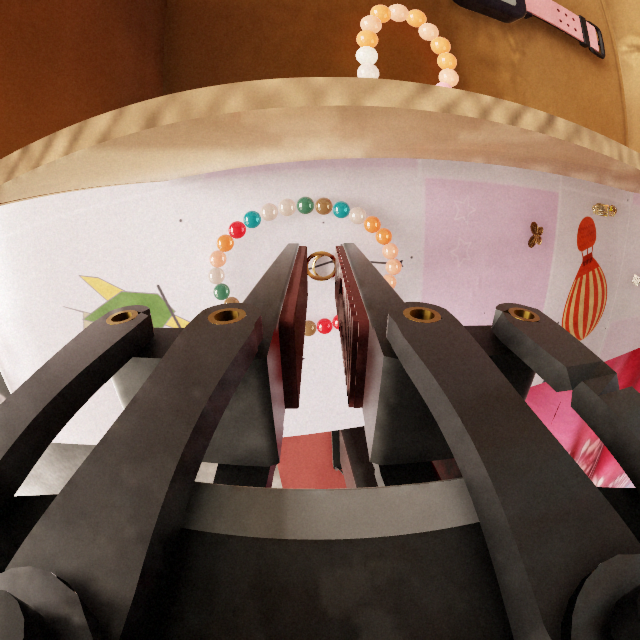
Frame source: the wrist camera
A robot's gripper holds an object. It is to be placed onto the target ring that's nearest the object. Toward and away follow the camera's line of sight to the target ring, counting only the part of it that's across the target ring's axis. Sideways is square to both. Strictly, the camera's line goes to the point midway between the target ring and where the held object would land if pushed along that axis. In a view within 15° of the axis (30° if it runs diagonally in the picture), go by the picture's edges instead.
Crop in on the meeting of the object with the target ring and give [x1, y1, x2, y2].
[270, 200, 370, 300]
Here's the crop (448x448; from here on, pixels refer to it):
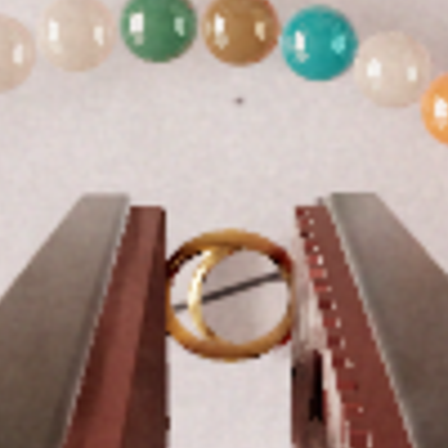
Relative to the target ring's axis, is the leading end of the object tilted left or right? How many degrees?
Can't tell exactly from this view: somewhere between 3° right and 33° right. I'd look again from closer, or from another side.
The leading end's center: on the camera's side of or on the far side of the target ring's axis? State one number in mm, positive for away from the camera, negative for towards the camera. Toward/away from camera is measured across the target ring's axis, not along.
-7.6
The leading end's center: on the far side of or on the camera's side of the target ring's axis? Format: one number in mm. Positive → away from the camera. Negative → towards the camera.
-7.6
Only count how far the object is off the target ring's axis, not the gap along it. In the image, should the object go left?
No
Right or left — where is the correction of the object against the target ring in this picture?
Right
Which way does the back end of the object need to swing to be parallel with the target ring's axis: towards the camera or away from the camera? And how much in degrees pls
Can't tell exactly from this view: somewhere between 14° towards and 15° away. I'd look again from closer, or from another side.
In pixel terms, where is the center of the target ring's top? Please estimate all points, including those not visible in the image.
[247, 297]
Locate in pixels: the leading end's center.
[233, 288]
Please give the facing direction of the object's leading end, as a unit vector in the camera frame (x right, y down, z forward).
[-0.01, -0.63, 0.78]
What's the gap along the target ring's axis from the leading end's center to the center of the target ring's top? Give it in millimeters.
20.9 mm
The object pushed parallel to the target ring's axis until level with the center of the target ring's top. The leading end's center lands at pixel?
[204, 238]
